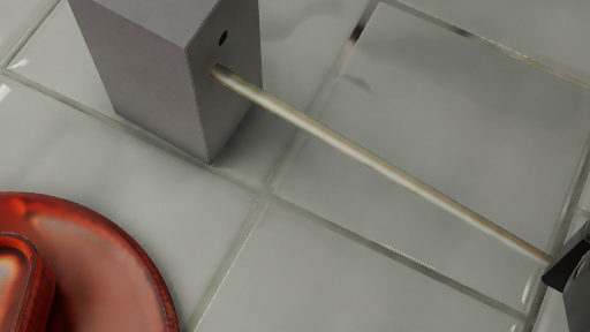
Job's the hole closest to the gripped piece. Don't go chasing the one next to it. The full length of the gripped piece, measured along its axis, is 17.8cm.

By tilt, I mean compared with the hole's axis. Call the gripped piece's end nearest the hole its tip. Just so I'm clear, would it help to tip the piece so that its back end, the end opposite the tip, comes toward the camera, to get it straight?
Yes
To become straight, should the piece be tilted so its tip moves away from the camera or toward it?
It should be tilted so its tip moves away from the camera.
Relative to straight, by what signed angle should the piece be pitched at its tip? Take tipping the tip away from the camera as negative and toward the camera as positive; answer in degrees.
-3.6°
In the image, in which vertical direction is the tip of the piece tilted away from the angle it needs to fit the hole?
Up
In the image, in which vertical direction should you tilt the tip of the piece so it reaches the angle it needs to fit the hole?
Down
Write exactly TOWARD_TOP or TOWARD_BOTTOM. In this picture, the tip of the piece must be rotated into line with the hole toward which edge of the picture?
TOWARD_BOTTOM
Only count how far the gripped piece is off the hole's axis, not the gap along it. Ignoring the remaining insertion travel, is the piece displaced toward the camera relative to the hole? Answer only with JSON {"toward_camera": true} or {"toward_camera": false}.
{"toward_camera": true}
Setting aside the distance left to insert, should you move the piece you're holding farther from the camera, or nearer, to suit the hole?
Farther
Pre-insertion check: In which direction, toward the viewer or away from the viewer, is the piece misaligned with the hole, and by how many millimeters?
Toward the viewer, 2.4 mm
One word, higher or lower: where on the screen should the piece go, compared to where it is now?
higher
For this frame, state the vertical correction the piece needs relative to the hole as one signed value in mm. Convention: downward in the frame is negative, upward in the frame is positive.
+9.7 mm
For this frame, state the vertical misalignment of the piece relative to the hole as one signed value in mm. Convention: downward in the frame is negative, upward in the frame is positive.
-9.7 mm
